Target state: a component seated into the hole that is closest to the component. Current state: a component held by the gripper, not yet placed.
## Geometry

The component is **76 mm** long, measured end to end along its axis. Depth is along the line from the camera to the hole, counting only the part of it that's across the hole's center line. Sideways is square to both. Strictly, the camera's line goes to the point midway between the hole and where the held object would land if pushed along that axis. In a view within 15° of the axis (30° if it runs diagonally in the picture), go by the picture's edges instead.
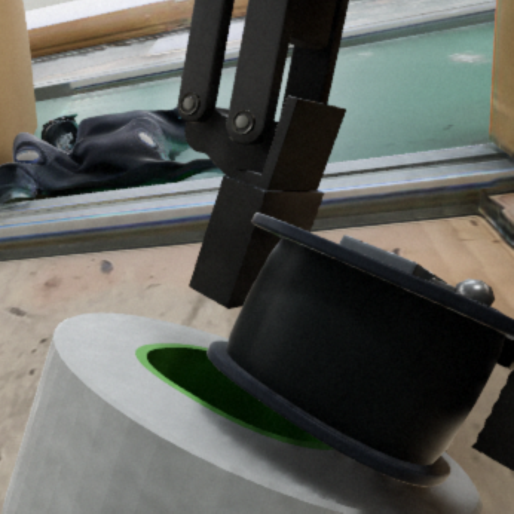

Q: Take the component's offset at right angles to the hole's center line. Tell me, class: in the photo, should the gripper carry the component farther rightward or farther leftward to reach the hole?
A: It should carry it farther leftward.
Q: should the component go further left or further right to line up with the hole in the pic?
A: further left
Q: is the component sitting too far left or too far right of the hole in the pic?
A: too far right
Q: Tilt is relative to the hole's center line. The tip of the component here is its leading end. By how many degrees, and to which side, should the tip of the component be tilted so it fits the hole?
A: 8° to the right
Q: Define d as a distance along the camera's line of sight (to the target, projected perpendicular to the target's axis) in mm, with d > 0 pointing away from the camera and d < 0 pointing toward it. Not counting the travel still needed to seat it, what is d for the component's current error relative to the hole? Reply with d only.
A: -16.3
